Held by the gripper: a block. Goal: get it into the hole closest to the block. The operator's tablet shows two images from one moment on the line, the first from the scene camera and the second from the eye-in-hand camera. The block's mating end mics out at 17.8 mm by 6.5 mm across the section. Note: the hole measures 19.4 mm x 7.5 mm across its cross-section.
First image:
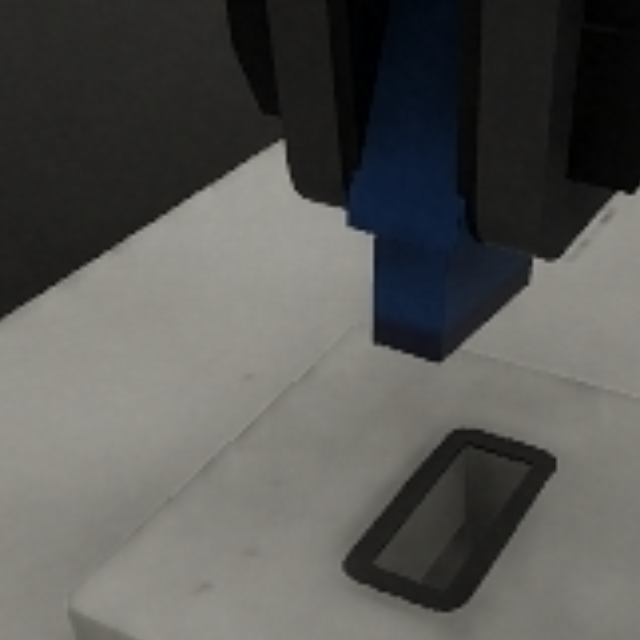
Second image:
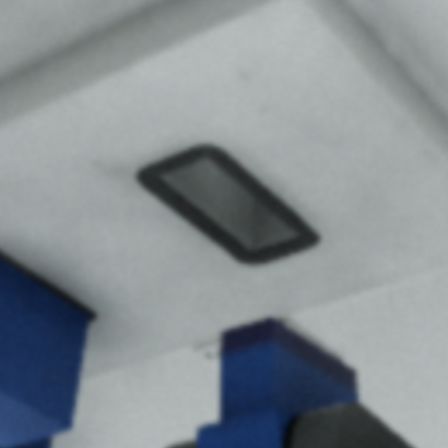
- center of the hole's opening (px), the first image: (456, 510)
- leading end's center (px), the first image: (455, 311)
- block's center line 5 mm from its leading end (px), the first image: (459, 257)
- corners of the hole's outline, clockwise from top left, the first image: (465, 440), (535, 462), (444, 592), (367, 563)
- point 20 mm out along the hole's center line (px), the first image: (458, 322)
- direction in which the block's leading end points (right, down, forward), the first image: [-0.04, 0.80, 0.60]
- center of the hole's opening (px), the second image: (231, 209)
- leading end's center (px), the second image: (291, 352)
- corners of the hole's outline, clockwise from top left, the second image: (154, 177), (208, 156), (303, 238), (252, 256)
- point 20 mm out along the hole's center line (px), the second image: (222, 367)
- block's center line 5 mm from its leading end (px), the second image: (292, 396)
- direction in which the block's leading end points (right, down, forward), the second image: [-0.01, -0.79, 0.61]
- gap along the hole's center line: 16.1 mm
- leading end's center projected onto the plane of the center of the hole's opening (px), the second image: (292, 229)
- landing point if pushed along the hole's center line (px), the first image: (453, 454)
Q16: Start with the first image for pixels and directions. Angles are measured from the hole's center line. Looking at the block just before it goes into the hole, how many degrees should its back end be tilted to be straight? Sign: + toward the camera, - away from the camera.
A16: +4°
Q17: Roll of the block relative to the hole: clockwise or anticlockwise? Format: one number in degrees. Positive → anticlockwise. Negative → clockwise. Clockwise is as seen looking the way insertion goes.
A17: -1
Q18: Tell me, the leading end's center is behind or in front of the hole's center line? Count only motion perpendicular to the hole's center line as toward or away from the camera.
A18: behind
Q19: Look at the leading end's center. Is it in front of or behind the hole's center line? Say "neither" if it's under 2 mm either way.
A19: behind
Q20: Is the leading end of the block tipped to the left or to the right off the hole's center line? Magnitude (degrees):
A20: 3 degrees left
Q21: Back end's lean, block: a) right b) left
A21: a
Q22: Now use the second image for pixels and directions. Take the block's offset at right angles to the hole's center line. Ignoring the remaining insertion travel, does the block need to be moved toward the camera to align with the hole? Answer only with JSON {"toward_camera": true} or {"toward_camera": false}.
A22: {"toward_camera": true}
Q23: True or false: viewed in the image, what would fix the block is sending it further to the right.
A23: False
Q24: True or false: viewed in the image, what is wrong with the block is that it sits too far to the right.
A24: True
